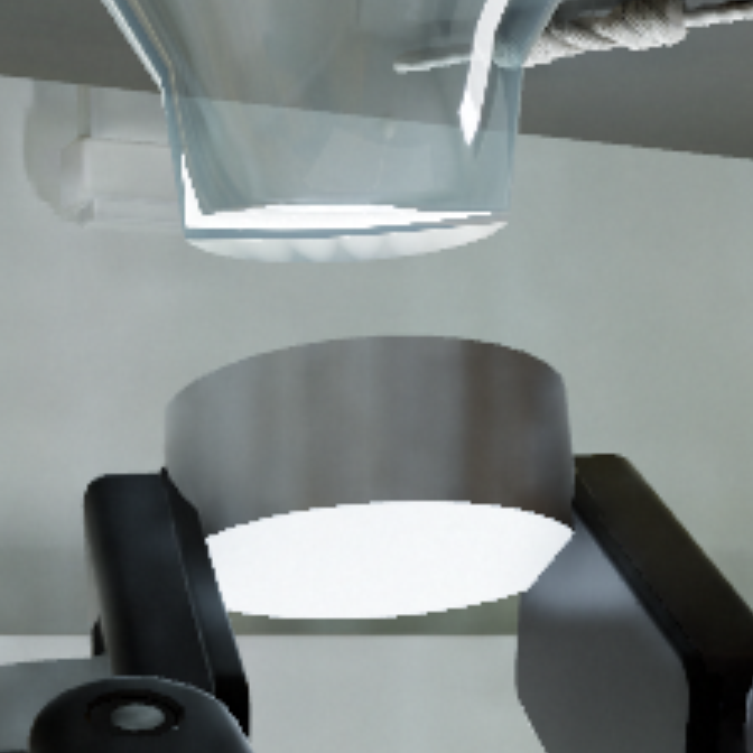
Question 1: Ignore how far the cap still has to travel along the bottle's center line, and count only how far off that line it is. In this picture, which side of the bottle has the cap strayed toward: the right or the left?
It has strayed toward the right.
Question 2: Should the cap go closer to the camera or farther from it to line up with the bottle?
Farther
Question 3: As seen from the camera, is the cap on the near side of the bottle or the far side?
near
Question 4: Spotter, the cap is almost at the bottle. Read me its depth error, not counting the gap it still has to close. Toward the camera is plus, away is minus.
+5 mm
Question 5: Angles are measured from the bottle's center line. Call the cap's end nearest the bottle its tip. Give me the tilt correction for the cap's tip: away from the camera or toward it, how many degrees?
Toward the camera, 11°
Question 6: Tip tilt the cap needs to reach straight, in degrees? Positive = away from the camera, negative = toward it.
-11°
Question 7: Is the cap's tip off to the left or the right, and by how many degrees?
The left, 2°
